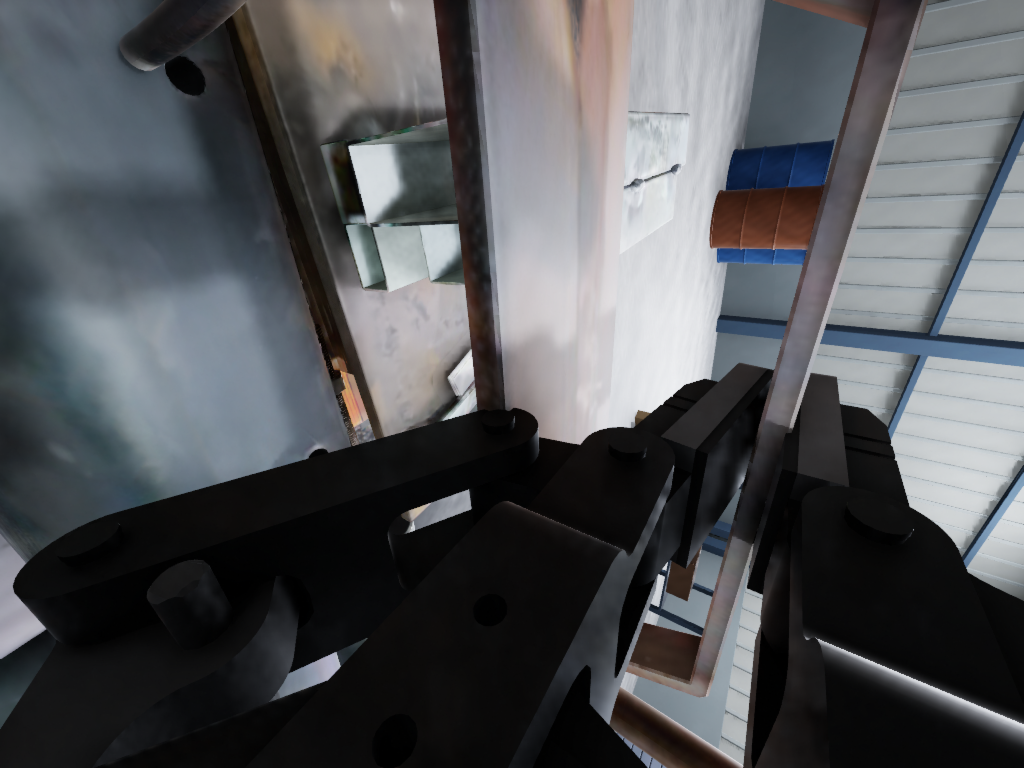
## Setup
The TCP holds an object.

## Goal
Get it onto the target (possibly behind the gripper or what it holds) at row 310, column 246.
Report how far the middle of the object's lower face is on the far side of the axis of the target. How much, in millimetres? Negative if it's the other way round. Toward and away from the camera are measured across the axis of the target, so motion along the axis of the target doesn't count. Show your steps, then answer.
Leading end at (223, 312), target at (246, 310)
Gap along the axis ≈ 10.4 mm
Pushed straight on, it lands at (213, 310)
Its miss has a component of 33.1 px towards the camera
Scale that way ≈ 2.32 px/mm
Offset = 33.1 / 2.32 = 14.3 mm
Final answer: -14.3
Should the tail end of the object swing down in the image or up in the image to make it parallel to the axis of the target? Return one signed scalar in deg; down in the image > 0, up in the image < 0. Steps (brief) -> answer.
Leading end at (223, 312)
50 mm back along its center line: (279, 326)
If it were straight, that would be at (281, 324)
The difference has a component of 2.1 px down in the image
At about 2.52 px/mm, that's 2.1 / 2.52 = 0.8 mm
Its tail end leans asin(0.8 / 50) = 1° that way, so its leading end points up in the image
Final answer: -1
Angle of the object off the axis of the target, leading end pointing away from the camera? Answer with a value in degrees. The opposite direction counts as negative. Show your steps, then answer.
Leading end at (223, 312)
50 mm back along its center line: (279, 326)
If it were straight, that would be at (281, 324)
The difference has a component of 1.4 px towards the camera
At about 2.59 px/mm, that's 1.4 / 2.59 = 0.5 mm
Its tail end leans asin(0.5 / 50) = 1° that way, so its leading end points away from the camera
Final answer: 1
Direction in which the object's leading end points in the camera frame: [-0.82, -0.21, 0.53]
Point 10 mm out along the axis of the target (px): (256, 312)
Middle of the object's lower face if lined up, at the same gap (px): (257, 312)
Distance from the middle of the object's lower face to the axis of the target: 14.7 mm
